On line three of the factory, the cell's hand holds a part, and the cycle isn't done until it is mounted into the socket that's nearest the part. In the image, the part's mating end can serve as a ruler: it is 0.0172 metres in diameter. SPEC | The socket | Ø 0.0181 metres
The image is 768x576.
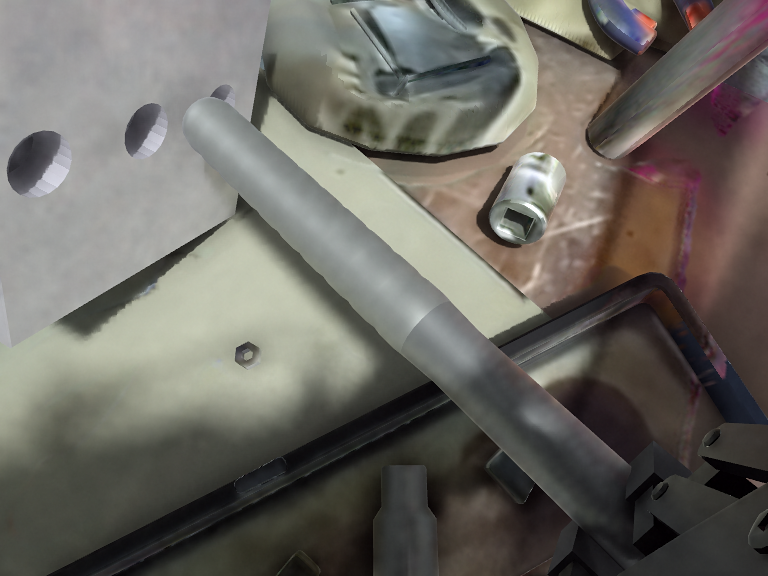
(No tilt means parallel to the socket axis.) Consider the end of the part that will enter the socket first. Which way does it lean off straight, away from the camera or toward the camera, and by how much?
Away from the camera, 18°
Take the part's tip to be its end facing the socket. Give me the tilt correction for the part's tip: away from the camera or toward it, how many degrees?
Toward the camera, 18°
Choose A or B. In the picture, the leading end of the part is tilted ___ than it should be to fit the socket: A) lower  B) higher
B
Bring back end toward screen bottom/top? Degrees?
Toward screen top, 13°
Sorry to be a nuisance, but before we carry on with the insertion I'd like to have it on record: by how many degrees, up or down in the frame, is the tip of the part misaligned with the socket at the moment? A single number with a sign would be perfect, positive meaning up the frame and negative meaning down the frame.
+13°
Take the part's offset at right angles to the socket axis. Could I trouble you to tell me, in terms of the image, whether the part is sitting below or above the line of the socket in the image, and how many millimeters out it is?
Above, 11 mm
